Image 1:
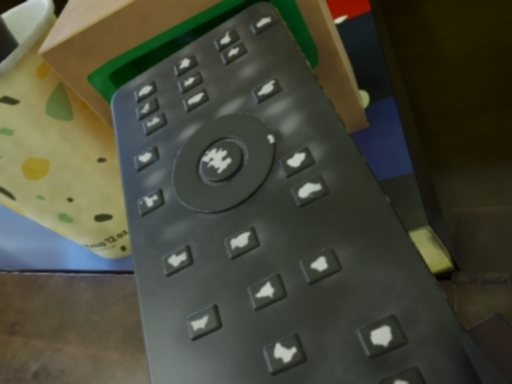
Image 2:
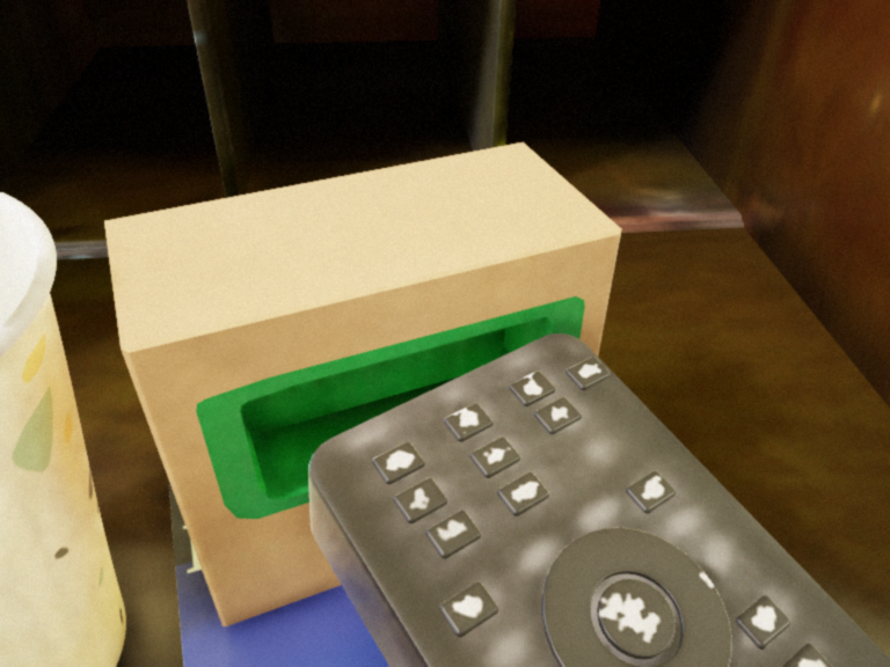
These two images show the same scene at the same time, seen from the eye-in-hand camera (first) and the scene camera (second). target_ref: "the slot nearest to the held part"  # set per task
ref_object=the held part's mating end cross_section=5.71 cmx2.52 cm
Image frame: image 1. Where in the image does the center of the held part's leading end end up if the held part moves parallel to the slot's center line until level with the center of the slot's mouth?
(205, 59)
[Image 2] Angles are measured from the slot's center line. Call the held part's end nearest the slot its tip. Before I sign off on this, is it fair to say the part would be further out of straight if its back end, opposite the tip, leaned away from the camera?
Yes
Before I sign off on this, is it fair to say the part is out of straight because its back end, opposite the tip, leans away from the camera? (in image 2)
Yes
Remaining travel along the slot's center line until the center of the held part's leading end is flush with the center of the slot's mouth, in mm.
7.0 mm
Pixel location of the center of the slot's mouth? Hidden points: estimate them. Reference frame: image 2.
(409, 410)
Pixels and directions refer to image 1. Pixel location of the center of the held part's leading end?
(203, 70)
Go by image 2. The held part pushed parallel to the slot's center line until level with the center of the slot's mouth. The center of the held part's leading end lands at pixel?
(423, 393)
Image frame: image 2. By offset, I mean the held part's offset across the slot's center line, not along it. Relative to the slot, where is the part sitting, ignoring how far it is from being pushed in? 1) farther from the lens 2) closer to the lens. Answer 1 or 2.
2
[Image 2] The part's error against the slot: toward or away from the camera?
Toward
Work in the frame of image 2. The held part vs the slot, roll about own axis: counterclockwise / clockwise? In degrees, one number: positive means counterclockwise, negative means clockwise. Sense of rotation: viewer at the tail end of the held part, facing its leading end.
-1
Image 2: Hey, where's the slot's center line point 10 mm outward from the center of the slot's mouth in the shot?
(428, 446)
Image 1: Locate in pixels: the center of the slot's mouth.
(203, 70)
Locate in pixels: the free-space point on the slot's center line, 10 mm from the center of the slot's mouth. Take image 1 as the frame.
(200, 88)
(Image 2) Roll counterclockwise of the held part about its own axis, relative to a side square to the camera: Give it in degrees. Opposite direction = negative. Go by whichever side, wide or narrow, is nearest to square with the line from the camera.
-25
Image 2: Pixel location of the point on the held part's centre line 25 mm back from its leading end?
(519, 525)
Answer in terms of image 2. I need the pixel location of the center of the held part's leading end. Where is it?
(437, 418)
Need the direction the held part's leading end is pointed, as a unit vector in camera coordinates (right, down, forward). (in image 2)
[-0.56, -0.67, 0.49]
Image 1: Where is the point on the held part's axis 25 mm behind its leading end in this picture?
(222, 123)
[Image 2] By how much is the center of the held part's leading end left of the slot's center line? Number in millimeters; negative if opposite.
-4.0
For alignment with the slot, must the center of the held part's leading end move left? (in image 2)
Yes
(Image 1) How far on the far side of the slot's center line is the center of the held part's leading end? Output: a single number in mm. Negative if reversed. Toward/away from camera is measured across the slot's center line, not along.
-4.6
